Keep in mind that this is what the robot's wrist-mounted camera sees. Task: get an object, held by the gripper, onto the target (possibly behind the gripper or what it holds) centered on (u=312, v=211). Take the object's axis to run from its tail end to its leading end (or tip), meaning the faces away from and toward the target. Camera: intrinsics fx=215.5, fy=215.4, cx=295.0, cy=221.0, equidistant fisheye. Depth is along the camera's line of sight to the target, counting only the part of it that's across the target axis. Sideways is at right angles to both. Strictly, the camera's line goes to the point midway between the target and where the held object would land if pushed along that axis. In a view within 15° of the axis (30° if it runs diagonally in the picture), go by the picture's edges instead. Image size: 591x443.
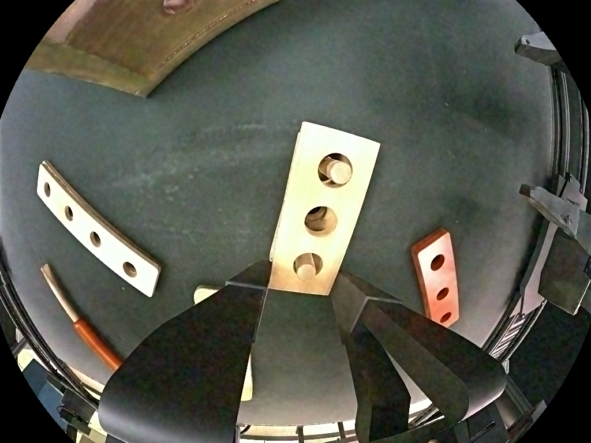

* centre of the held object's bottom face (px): (317, 218)
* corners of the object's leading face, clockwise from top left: (302, 122), (374, 142), (326, 288), (267, 281)
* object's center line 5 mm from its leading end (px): (319, 223)
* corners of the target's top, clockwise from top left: (298, 131), (359, 147), (323, 276), (269, 268)
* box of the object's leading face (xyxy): [267, 122, 374, 288]
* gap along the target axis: 17.0 mm
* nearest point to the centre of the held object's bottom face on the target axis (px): (318, 223)
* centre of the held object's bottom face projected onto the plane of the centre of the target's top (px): (311, 207)
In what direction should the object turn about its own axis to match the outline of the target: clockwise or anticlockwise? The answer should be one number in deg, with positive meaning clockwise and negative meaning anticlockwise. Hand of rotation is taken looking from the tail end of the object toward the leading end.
-0.2
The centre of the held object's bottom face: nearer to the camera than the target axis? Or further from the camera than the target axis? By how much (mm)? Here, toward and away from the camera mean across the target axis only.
nearer, 2.0 mm
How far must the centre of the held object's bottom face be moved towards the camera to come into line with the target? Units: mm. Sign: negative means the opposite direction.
-2.0
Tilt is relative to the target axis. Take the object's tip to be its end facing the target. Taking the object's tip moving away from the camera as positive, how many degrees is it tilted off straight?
-3.9°
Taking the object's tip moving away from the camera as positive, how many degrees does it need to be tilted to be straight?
3.9°
